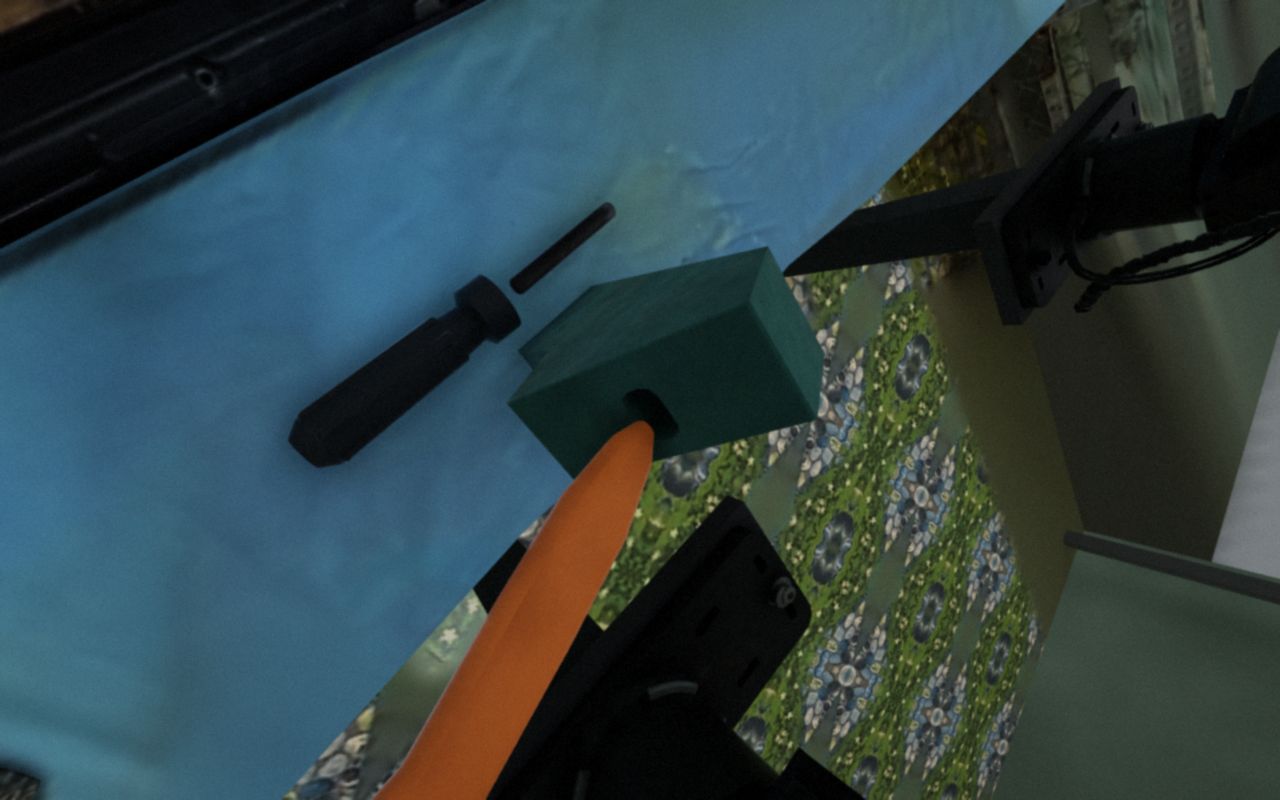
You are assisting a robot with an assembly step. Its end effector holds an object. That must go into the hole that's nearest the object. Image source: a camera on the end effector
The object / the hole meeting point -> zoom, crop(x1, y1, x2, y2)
crop(480, 300, 800, 620)
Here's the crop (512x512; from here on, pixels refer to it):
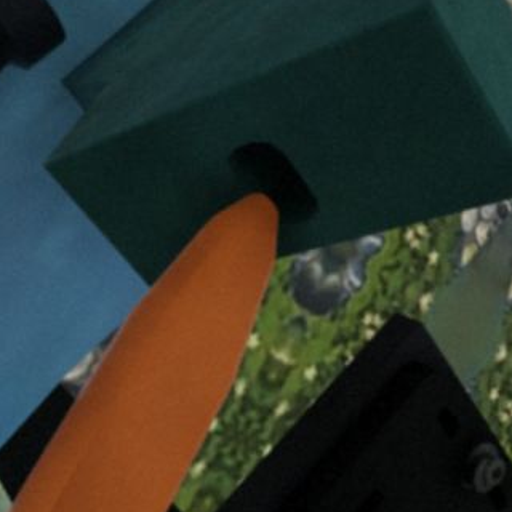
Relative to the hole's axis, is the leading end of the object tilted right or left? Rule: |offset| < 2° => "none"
Right
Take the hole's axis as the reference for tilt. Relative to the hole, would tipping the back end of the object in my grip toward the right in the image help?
Yes
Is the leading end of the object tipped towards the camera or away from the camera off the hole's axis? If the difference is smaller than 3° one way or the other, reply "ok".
Towards
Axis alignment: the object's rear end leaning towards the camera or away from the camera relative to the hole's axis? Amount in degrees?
Away, 5°
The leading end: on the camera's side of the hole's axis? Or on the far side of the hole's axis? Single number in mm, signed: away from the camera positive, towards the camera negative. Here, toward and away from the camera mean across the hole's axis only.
+4.9
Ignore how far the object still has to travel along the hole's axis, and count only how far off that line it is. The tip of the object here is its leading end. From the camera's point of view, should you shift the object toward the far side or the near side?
The near side
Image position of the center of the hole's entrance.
[273, 184]
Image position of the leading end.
[261, 206]
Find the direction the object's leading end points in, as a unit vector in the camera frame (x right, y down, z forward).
[0.39, -0.64, 0.66]
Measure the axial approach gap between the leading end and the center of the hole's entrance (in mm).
0.6 mm
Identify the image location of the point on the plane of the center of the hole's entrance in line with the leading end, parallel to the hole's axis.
[262, 204]
